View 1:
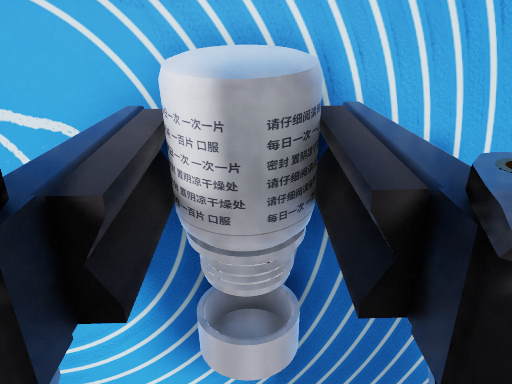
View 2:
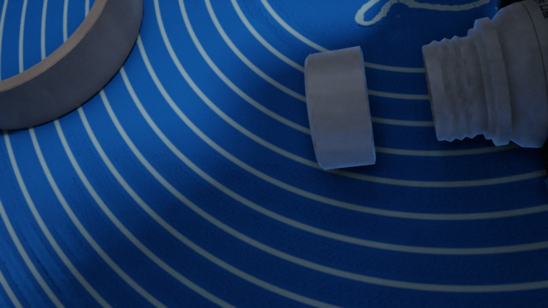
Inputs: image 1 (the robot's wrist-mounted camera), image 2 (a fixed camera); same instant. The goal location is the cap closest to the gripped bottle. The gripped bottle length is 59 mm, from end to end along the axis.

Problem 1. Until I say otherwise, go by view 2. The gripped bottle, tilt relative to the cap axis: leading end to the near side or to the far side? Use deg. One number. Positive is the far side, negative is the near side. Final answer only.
+4
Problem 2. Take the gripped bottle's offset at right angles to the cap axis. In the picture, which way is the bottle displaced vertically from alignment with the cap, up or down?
Up
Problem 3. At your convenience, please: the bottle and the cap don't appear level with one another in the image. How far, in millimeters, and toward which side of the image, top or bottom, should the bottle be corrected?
Toward the bottom, 0.8 mm
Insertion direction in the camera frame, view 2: [-0.97, 0.12, 0.19]
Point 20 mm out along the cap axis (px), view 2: [445, 94]
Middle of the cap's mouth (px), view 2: [368, 105]
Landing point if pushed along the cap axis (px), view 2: [368, 102]
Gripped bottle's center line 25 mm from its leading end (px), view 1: [245, 191]
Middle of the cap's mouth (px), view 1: [248, 305]
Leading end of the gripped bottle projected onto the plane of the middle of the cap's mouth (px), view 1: [248, 309]
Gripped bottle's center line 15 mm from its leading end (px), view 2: [490, 82]
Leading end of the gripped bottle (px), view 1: [247, 266]
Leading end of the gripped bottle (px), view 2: [429, 93]
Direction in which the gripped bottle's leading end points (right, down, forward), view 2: [-0.95, 0.16, 0.26]
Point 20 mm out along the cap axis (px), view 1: [246, 250]
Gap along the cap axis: 15.8 mm
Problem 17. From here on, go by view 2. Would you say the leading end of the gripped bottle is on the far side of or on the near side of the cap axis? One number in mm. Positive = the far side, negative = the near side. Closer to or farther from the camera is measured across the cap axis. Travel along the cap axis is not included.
-1.7
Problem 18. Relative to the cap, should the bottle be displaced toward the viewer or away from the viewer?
Away from the viewer
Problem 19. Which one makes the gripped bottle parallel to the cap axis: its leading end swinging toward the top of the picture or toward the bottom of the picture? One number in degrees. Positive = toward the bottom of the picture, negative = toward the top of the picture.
-3
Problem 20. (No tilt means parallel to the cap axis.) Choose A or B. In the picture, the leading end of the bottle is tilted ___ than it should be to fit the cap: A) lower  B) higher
A
